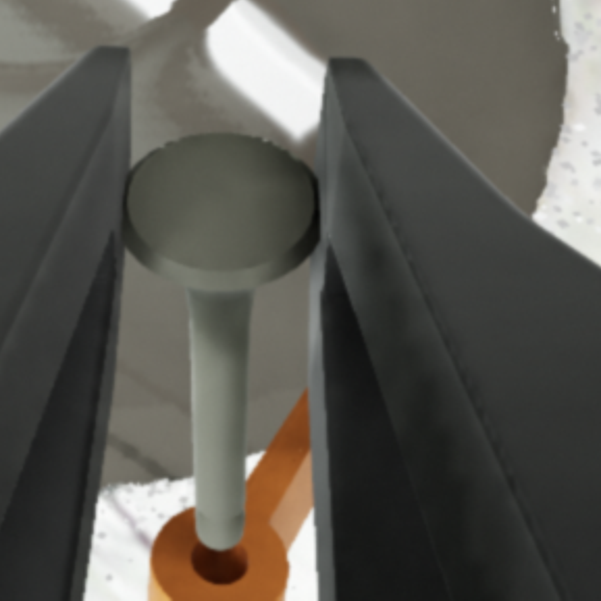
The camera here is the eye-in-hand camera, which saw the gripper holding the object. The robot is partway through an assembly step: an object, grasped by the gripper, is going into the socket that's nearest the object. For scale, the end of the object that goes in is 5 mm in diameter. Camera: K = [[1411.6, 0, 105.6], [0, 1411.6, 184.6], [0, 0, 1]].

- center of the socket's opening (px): [219, 559]
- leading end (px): [220, 528]
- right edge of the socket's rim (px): [248, 564]
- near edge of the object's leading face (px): [217, 550]
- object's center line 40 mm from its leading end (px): [220, 280]
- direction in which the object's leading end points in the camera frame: [0.06, 0.67, 0.74]
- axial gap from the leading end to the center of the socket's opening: 6.0 mm
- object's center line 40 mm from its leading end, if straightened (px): [256, 237]
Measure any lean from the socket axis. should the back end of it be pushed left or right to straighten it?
right
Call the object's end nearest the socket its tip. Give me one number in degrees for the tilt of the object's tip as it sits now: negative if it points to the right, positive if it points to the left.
-3°
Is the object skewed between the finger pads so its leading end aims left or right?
right
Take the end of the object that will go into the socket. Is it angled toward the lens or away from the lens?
Away from the lens
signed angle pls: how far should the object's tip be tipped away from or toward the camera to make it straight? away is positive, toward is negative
-7°
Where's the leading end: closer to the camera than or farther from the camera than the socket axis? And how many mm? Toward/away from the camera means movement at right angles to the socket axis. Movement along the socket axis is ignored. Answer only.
closer, 0.5 mm
